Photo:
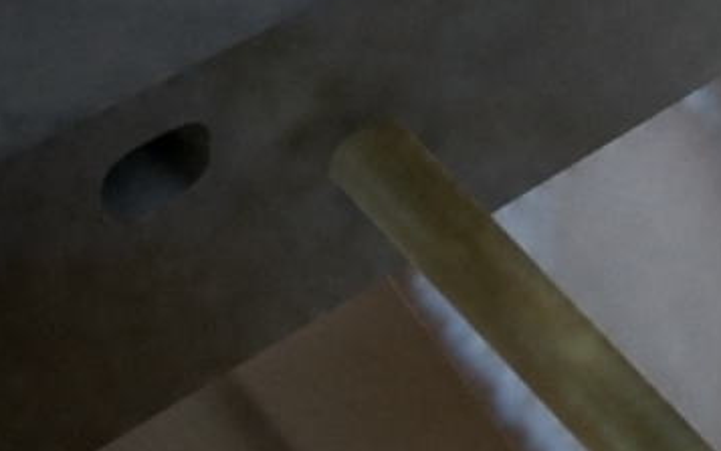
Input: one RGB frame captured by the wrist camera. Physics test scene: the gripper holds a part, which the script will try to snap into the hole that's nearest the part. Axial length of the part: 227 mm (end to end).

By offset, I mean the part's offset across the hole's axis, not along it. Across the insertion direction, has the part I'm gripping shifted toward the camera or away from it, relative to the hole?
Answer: It has shifted away from the camera.
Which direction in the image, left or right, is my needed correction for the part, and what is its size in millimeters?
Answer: Left, 7.9 mm
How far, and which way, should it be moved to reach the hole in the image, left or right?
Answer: 7.9 mm left
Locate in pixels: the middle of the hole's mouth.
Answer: (156, 173)
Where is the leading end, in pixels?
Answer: (362, 145)
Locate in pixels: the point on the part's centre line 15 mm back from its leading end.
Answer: (574, 369)
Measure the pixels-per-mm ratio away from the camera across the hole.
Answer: 10.9
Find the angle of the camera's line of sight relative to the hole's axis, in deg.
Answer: 64°
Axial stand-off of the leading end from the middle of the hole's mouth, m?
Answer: 0.0017 m
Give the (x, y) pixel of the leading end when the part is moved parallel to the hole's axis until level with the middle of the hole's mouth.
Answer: (338, 121)
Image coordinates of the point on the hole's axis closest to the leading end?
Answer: (182, 199)
